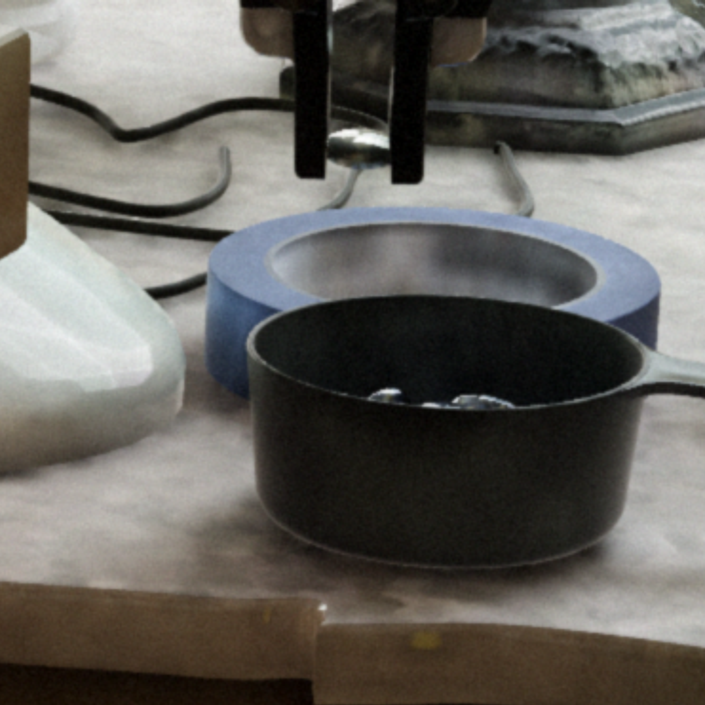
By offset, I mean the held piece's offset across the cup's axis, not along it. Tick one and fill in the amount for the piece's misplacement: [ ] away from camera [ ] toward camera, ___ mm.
Away from camera, 9.1 mm
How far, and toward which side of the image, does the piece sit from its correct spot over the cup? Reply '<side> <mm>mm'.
left 21.0mm
